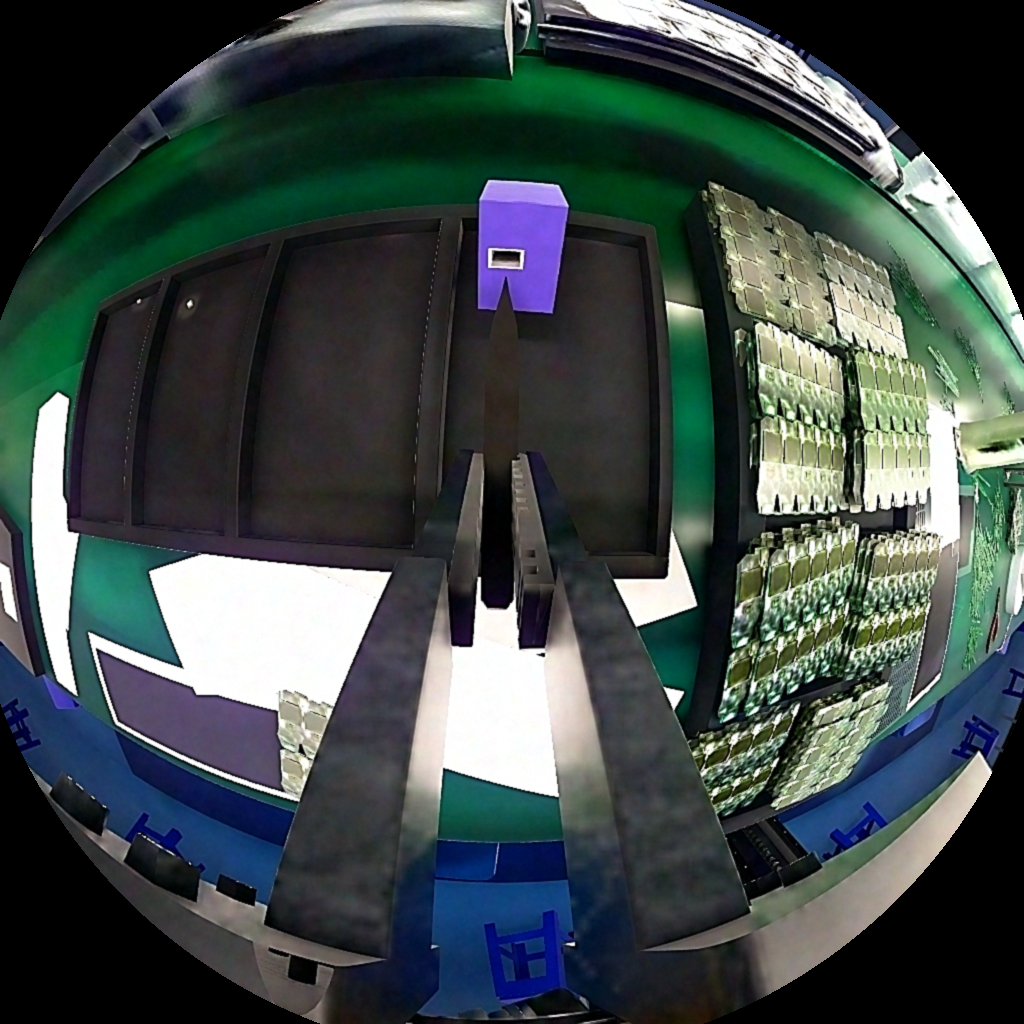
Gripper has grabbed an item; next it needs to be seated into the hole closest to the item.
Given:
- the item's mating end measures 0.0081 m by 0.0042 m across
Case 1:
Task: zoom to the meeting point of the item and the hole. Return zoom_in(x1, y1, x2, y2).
zoom_in(450, 230, 550, 330)
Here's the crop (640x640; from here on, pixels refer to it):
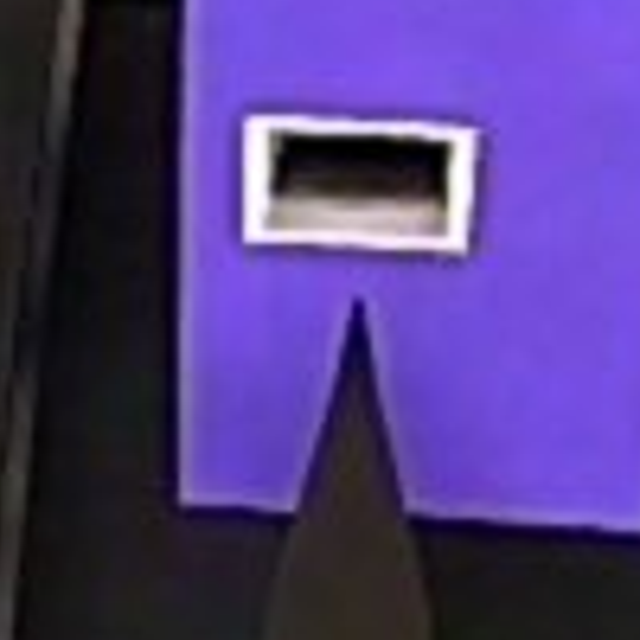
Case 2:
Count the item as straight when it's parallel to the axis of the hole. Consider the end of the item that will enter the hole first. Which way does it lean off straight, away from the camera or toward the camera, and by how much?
Toward the camera, 5°
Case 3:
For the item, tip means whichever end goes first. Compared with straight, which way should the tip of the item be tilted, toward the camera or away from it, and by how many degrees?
Away from the camera, 5°
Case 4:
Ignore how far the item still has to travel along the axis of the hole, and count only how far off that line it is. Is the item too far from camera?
Yes
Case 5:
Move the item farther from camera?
No
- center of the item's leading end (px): (358, 308)
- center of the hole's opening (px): (358, 184)
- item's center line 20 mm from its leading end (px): (347, 485)
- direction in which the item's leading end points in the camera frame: [0.02, -0.91, 0.41]
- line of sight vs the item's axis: 30°
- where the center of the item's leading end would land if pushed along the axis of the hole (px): (359, 291)
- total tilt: 5°
